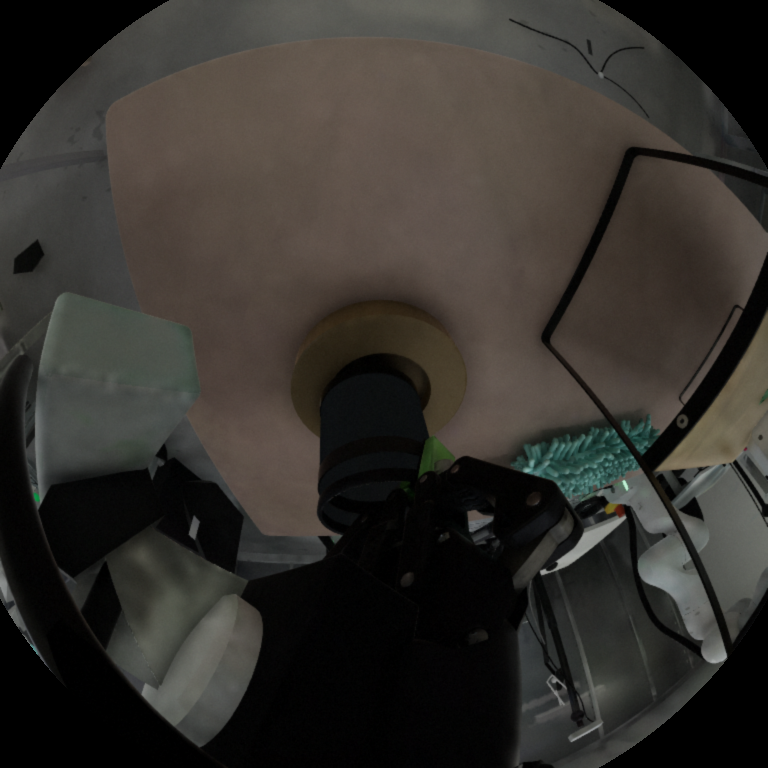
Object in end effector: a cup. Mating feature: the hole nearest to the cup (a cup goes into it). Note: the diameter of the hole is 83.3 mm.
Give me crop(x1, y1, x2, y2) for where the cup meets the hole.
crop(260, 310, 490, 540)
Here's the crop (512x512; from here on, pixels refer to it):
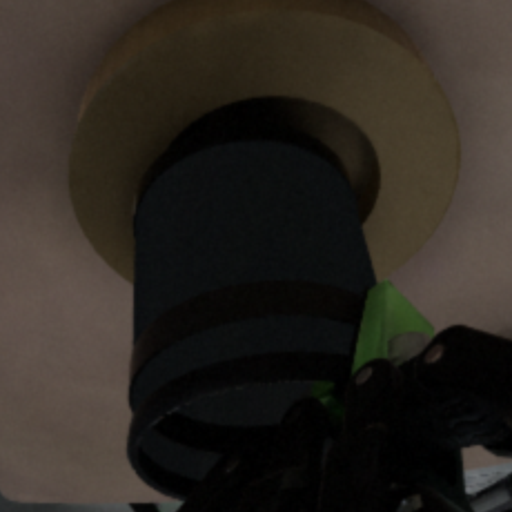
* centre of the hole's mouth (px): [268, 192]

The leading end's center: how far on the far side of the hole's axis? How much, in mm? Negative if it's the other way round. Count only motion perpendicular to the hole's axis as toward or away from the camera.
3.4
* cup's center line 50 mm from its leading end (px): [258, 319]
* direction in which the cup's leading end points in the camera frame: [-0.12, -0.63, 0.77]
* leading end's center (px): [244, 210]

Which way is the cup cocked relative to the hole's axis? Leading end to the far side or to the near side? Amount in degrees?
near side, 1 degree
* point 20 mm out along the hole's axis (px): [273, 230]
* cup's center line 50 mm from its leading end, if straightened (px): [254, 317]
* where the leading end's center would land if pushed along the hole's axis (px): [243, 202]
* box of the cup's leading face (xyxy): [133, 119, 353, 283]

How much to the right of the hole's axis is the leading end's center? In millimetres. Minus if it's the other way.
-9.4

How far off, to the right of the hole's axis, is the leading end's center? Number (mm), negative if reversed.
-9.4
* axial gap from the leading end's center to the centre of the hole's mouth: 4.2 mm
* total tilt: 1 degree
